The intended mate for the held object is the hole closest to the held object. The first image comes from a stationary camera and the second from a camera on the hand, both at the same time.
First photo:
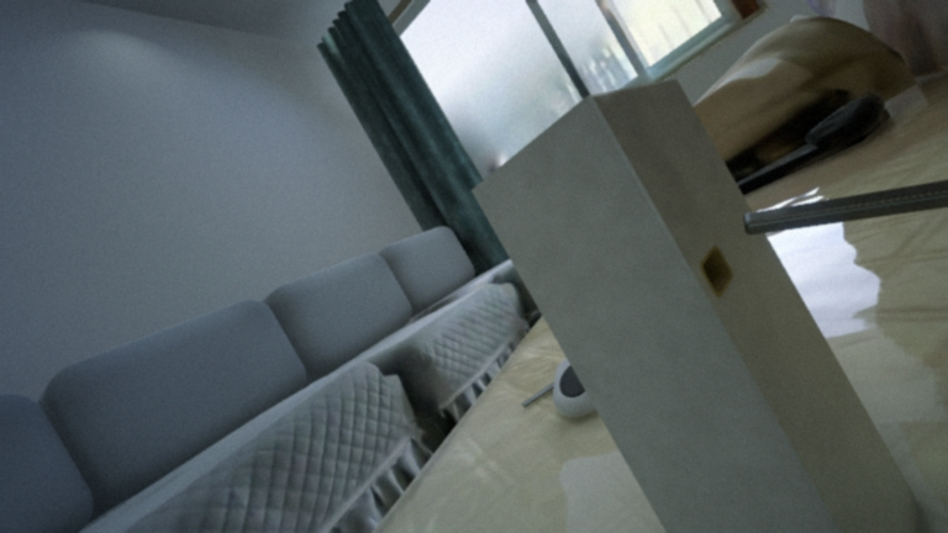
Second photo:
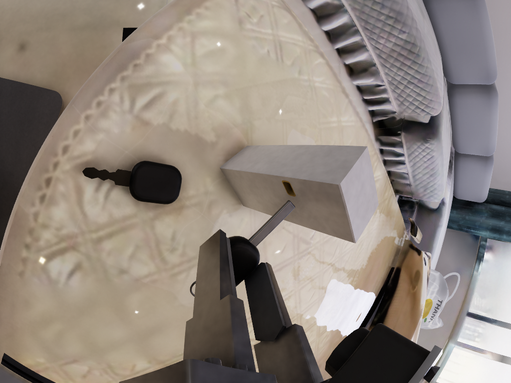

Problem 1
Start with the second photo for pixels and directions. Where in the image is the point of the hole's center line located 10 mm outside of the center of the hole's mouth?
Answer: [277, 200]

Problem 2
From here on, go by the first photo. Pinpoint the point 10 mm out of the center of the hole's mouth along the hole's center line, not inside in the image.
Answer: [785, 248]

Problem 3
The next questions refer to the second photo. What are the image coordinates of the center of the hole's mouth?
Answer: [288, 188]

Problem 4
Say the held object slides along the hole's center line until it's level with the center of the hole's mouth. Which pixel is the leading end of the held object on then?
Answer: [298, 196]

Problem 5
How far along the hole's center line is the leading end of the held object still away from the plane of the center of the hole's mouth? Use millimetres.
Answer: 5.3 mm

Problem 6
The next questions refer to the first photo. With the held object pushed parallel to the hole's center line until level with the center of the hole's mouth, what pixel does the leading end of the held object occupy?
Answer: [711, 236]

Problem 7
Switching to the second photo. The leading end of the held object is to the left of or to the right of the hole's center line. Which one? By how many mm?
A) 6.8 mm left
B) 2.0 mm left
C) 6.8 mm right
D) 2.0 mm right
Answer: C

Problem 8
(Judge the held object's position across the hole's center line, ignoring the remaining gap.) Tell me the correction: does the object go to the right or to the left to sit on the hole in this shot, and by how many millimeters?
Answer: To the left, 6.8 millimeters

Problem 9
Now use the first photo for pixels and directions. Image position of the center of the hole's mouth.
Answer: [717, 270]

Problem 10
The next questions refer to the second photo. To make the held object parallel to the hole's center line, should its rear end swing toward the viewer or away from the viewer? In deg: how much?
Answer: toward, 21.9°

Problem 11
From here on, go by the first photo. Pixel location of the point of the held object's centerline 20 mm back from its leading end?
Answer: [913, 198]

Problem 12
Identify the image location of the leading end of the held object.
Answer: [743, 224]

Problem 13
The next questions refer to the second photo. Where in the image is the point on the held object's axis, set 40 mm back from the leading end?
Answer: [239, 255]

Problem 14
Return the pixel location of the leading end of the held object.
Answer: [292, 203]

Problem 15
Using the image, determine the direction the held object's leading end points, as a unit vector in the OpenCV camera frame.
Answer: [0.71, -0.71, 0.03]

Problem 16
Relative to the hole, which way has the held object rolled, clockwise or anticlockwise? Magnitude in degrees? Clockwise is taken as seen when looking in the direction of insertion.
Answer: anticlockwise, 3.3°

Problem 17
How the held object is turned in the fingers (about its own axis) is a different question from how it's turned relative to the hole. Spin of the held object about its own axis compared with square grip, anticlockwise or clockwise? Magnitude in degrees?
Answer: clockwise, 2.1°

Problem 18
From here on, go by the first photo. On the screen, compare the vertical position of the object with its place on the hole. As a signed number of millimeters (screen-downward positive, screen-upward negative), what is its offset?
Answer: -5.6 mm

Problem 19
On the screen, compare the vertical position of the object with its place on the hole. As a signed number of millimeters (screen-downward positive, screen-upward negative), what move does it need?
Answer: +5.6 mm
